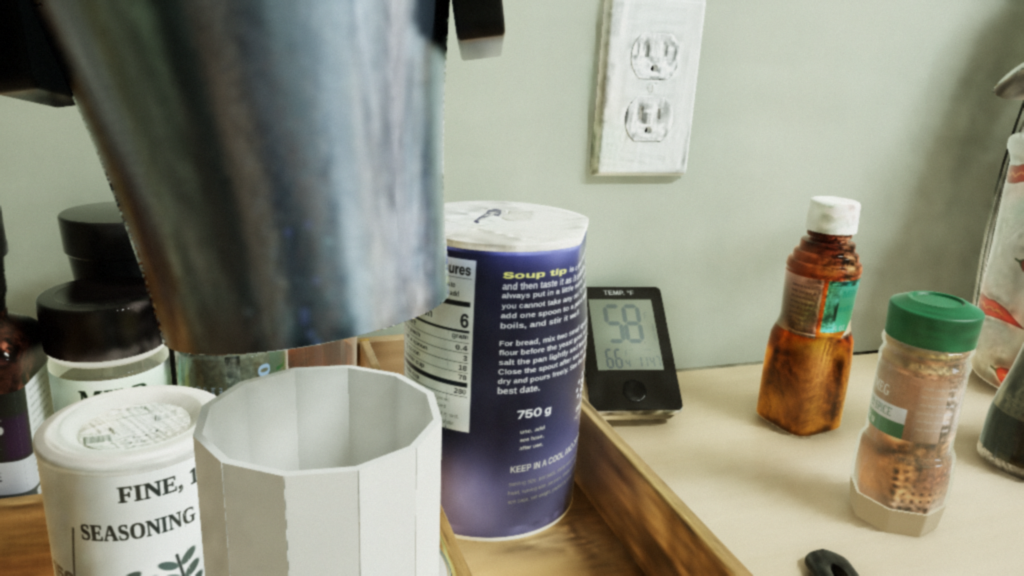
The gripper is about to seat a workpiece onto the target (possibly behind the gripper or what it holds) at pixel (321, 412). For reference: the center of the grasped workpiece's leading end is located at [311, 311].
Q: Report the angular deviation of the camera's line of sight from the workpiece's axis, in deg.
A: 78°
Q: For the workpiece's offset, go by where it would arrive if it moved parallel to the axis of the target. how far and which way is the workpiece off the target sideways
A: 1 mm left
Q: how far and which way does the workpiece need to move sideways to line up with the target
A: 1 mm right
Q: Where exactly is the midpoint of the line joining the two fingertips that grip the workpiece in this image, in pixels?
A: [272, 108]
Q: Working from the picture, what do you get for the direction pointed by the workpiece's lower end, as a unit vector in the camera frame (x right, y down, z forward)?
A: [0.12, 0.97, 0.21]
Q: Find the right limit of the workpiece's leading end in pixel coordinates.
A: [448, 289]
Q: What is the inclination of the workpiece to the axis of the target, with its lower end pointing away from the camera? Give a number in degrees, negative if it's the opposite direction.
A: -7
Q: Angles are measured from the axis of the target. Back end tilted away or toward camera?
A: away
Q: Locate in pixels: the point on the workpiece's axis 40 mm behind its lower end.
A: [268, 70]
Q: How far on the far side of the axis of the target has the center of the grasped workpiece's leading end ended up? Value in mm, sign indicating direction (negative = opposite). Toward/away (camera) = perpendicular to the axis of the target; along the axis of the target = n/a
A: 3
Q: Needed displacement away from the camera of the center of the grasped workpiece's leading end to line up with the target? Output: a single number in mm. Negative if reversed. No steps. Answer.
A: -3
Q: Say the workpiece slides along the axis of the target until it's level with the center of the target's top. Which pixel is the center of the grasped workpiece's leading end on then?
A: [314, 405]
